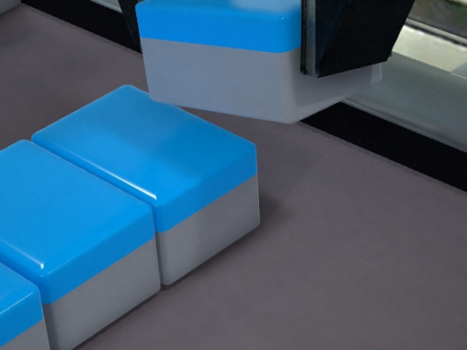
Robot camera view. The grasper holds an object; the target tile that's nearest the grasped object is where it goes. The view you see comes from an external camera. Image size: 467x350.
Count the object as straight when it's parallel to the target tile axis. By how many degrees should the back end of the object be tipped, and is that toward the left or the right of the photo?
4°, toward the right.

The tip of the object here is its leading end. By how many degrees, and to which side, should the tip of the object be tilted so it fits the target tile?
4° to the left

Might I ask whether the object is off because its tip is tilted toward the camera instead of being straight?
Yes

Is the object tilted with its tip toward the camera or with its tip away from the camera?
It's tilted 14° with its tip toward the camera.

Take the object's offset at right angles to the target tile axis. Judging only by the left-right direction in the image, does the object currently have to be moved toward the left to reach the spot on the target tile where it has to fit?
Yes

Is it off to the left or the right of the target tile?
right

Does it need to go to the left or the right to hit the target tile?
left

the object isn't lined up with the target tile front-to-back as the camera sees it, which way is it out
back, away from the camera

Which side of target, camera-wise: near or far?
Far.
